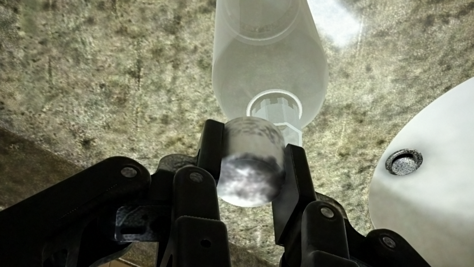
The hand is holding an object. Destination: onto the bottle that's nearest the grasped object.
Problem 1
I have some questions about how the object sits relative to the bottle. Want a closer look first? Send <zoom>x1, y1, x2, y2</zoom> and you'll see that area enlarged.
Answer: <zoom>160, 40, 330, 210</zoom>
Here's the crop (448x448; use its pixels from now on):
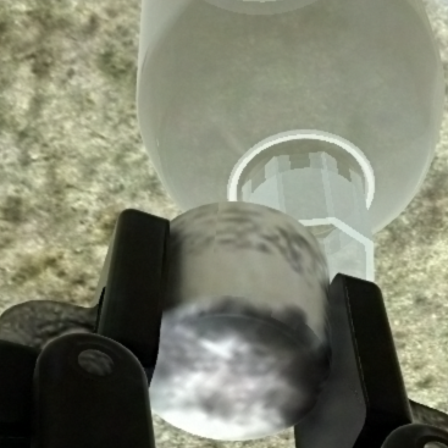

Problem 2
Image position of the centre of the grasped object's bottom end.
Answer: (236, 276)

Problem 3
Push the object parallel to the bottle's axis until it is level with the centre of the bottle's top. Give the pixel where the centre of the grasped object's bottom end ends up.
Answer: (233, 210)

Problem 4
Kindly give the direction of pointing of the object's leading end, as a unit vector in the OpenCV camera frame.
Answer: [0.07, -0.61, 0.79]

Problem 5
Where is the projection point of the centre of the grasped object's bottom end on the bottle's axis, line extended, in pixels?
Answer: (319, 335)

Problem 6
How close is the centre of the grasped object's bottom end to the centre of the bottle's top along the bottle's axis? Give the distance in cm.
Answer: 1.6 cm

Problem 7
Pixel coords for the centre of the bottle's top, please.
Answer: (310, 268)

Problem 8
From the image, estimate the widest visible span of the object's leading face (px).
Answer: 186

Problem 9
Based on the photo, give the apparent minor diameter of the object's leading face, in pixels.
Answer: 143

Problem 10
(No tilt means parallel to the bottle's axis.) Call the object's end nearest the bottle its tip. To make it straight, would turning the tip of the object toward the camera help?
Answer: Yes

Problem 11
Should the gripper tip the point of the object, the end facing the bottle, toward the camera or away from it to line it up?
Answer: Toward the camera

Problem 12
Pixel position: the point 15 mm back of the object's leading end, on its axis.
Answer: (231, 343)

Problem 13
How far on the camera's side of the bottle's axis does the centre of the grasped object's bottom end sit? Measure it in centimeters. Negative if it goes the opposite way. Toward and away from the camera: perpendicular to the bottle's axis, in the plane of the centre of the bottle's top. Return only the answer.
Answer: 1.4

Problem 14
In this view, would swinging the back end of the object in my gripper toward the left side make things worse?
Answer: Yes

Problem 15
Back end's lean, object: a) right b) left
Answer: b
